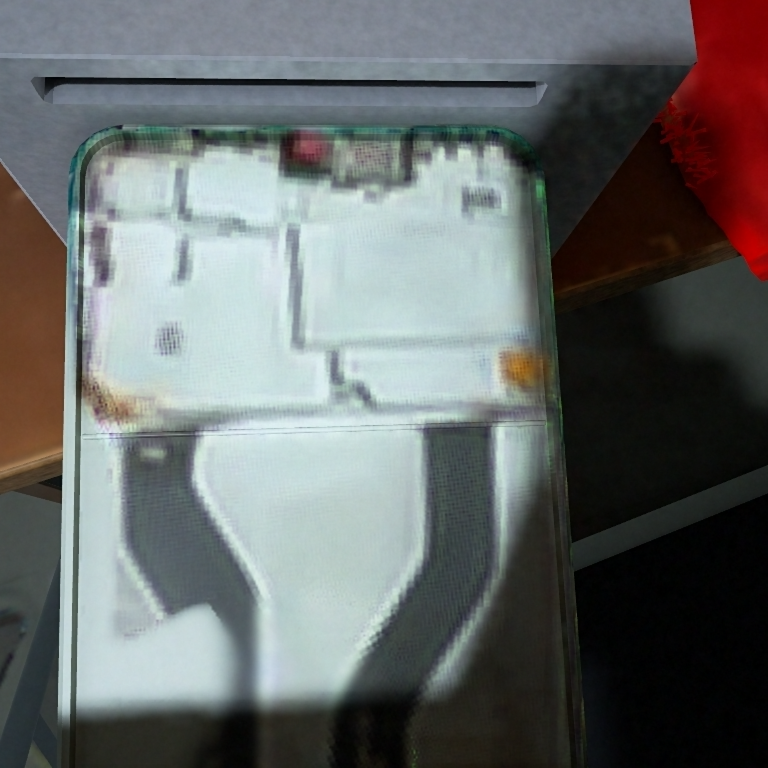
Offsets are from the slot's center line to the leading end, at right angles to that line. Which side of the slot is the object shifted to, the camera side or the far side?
The far side, 8.7 mm.
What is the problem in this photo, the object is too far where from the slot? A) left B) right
B
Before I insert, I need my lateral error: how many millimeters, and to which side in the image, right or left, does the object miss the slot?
2.2 mm, right
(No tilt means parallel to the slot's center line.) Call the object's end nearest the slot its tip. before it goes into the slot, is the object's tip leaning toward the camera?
yes
